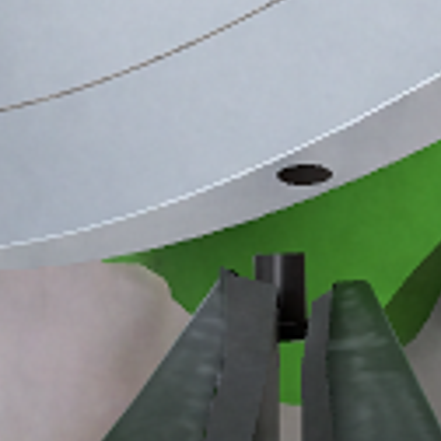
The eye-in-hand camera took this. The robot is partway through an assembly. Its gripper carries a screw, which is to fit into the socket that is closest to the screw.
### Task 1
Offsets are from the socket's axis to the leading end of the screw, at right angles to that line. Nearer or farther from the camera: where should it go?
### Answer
nearer

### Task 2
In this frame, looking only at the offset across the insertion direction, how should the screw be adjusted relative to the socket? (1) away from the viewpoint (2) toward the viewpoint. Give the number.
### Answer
2

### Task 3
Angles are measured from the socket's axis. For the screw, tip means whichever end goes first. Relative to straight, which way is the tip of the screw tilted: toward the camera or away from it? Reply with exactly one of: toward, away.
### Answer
toward

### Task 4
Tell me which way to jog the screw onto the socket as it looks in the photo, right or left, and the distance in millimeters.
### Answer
Right, 2.1 millimeters

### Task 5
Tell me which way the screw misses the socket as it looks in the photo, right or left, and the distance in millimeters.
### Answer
Left, 2.1 millimeters

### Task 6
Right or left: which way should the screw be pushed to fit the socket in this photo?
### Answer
It should be pushed to the right.
